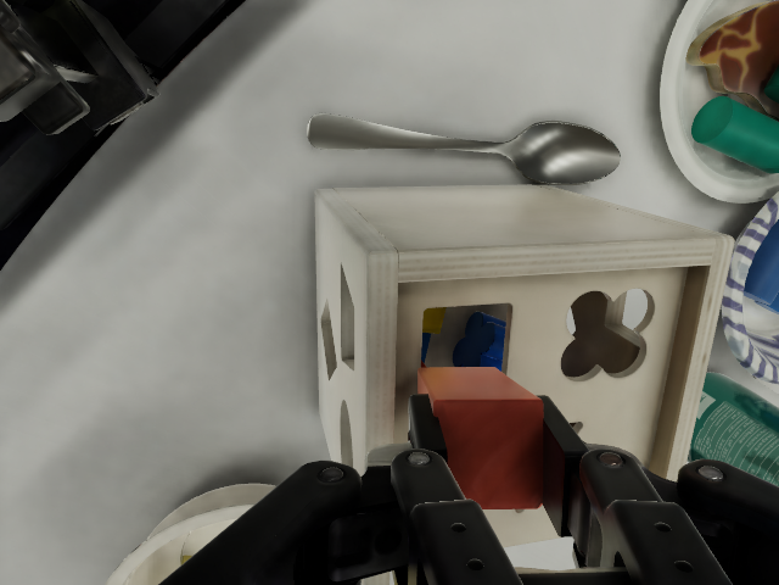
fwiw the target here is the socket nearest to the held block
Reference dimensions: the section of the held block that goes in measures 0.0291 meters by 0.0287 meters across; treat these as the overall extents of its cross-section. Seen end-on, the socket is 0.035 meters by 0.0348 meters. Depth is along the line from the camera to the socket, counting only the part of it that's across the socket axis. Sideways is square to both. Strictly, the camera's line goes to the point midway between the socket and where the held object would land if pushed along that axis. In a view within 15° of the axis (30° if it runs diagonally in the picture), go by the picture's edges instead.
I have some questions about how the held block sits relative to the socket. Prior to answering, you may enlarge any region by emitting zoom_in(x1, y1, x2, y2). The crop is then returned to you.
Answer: zoom_in(290, 175, 700, 585)
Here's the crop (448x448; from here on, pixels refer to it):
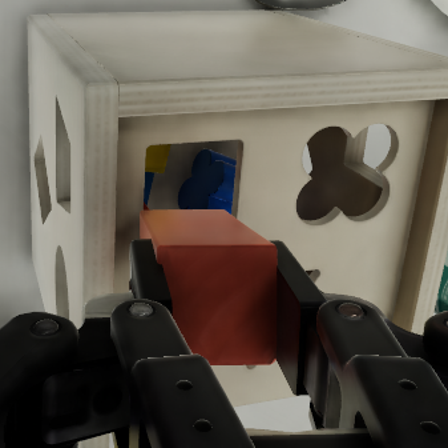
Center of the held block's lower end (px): [182, 252]
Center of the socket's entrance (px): [192, 190]
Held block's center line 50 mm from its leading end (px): [209, 293]
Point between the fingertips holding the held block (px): [203, 271]
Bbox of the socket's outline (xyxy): [141, 139, 244, 241]
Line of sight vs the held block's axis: 14 deg
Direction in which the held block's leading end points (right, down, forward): [-0.02, -0.01, 1.00]
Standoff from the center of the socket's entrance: 9.4 mm
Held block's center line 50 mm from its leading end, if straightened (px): [250, 347]
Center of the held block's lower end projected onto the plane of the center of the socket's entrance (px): [173, 238]
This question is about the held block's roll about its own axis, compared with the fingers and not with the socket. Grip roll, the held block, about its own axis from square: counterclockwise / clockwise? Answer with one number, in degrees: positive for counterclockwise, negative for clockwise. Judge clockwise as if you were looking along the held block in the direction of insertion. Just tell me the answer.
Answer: 1
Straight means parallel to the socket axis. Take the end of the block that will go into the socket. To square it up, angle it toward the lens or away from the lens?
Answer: Toward the lens
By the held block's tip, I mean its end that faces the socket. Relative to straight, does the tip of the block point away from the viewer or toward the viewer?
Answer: away
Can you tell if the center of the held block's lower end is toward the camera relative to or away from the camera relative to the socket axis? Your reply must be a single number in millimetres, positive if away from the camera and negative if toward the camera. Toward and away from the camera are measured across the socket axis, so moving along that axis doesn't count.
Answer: 10.6
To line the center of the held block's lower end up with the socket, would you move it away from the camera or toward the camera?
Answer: Toward
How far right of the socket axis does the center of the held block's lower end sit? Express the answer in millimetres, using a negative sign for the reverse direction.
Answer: -15.6
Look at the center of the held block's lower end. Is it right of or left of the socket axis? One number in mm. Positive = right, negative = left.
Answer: -15.6
